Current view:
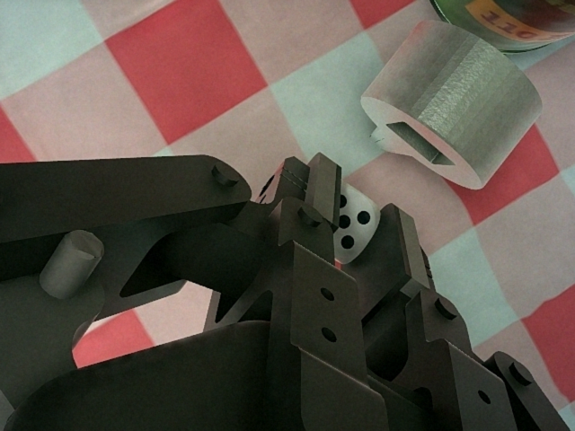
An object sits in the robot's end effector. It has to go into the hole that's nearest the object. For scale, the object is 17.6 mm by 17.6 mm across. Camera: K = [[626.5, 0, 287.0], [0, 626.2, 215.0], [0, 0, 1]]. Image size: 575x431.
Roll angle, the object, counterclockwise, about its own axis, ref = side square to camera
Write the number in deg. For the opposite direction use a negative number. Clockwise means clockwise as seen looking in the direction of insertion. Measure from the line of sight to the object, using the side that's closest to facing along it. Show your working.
Across its leading end, its midline runs from (326, 173) to (379, 210)
Square to the camera, that would run from (325, 174) to (381, 210)
So it's rolled about 14° clockwise
So: -14

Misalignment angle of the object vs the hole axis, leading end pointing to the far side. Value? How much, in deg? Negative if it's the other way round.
3

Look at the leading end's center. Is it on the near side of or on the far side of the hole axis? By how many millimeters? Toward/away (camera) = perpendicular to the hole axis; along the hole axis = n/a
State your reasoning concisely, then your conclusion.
Leading end at (353, 192), hole at (419, 144)
Gap along the axis ≈ 23.6 mm
Pushed straight in, it lands at (408, 122)
Its miss has a component of 10.8 px to the near side
Scale that way ≈ 0.8 px/mm
Offset = 10.8 / 0.8 = 13.5 mm
So: near side, 13.5 mm

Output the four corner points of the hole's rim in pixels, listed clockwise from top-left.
(384, 124), (404, 121), (457, 165), (432, 164)

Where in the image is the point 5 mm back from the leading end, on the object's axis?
(342, 207)

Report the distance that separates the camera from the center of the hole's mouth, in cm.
18.4 cm

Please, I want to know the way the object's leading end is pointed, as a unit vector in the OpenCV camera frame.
[0.55, -0.83, 0.06]

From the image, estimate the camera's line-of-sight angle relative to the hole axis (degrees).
78 deg

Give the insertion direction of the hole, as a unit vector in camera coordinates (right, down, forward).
[0.62, -0.79, -0.01]

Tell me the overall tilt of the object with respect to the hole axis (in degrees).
6 deg
